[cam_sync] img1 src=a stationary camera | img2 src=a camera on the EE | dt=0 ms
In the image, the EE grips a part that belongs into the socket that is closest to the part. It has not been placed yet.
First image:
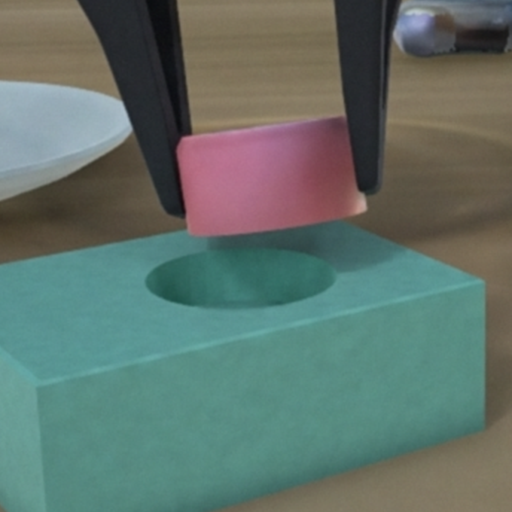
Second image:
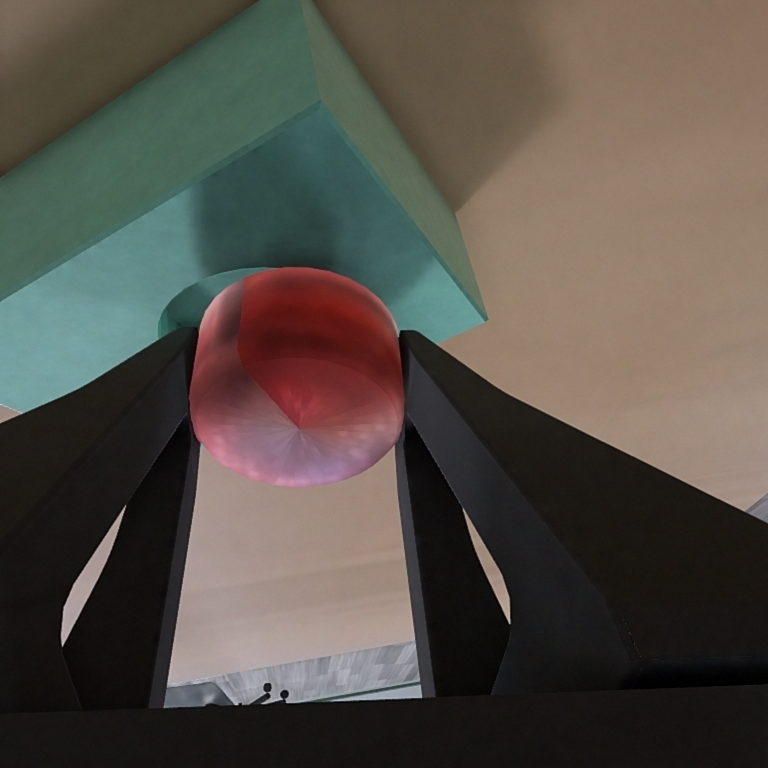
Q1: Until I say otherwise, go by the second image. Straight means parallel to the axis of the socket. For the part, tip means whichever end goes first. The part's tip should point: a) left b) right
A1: a
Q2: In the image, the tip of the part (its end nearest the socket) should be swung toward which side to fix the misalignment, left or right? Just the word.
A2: left
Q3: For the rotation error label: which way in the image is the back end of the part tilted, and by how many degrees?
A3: Left, 6°
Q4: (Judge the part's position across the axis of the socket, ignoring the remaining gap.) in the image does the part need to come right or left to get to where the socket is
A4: left
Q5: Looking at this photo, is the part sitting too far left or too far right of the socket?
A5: It's sitting too far right.
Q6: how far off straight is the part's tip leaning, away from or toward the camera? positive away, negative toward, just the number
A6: +11°
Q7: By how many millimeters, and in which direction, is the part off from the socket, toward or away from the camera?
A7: 6 mm toward the camera
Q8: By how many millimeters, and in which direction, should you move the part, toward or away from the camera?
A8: 6 mm away from the camera
